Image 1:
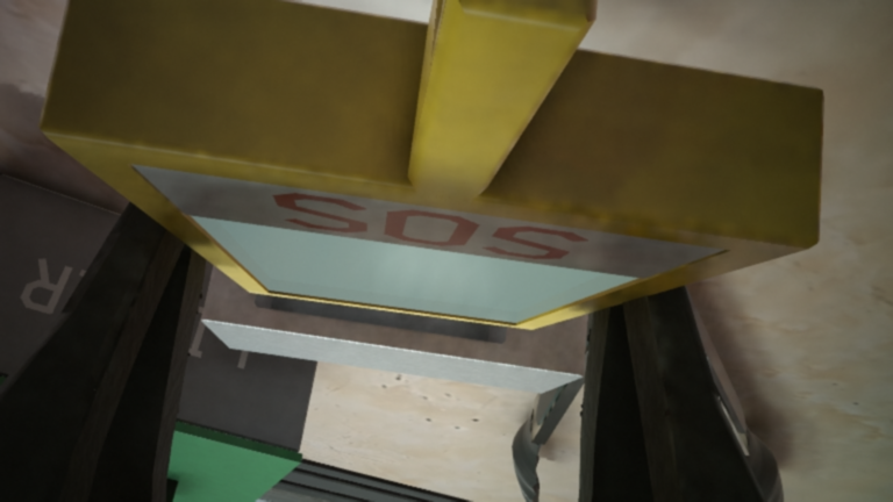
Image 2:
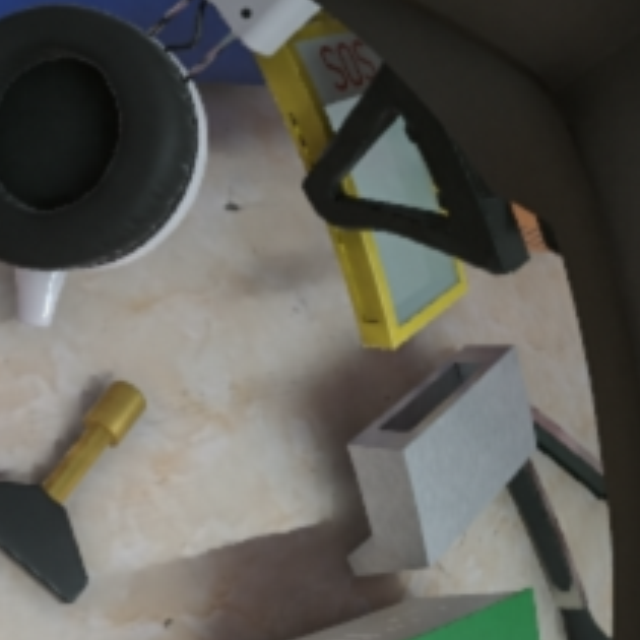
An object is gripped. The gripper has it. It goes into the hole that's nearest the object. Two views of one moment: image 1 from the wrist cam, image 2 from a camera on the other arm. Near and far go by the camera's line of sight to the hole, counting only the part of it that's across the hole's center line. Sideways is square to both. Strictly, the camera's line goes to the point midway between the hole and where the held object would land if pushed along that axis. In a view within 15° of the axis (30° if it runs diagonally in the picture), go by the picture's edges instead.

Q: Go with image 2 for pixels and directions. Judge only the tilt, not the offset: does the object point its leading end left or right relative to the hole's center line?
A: Left
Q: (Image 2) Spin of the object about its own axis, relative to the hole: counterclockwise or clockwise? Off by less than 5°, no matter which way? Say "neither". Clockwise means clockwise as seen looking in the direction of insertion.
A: neither
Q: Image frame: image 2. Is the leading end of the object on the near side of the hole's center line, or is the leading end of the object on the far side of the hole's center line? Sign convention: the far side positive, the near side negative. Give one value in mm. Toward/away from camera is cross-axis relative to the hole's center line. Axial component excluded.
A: -0.2
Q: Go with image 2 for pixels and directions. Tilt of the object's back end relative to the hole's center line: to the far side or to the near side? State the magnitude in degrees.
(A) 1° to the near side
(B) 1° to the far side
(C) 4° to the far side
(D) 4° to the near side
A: D
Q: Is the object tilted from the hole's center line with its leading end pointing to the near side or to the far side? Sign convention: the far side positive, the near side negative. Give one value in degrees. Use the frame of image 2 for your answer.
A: 4
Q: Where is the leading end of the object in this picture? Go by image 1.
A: (397, 279)
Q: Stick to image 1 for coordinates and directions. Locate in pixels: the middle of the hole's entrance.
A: (385, 295)
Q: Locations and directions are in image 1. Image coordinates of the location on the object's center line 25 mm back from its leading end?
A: (402, 263)
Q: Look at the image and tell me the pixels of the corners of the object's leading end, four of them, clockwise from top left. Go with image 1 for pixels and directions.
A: (257, 226), (541, 266), (535, 330), (246, 292)
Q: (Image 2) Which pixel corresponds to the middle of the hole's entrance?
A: (435, 394)
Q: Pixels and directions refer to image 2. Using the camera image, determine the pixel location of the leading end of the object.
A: (419, 317)
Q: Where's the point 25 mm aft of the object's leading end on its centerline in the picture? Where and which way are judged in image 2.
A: (404, 257)
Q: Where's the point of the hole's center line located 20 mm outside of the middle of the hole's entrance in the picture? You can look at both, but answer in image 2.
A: (421, 349)
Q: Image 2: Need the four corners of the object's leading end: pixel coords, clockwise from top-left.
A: (361, 347), (439, 290), (469, 291), (394, 350)
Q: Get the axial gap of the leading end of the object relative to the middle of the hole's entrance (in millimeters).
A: 33.0 mm
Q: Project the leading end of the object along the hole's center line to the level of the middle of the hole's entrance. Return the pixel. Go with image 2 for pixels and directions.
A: (442, 392)
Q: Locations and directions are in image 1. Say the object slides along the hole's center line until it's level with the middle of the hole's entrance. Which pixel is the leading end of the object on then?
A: (390, 306)
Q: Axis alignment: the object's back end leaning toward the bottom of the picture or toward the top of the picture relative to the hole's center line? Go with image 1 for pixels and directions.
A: Down
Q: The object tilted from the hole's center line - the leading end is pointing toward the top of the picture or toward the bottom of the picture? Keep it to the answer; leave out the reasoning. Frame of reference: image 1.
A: Up
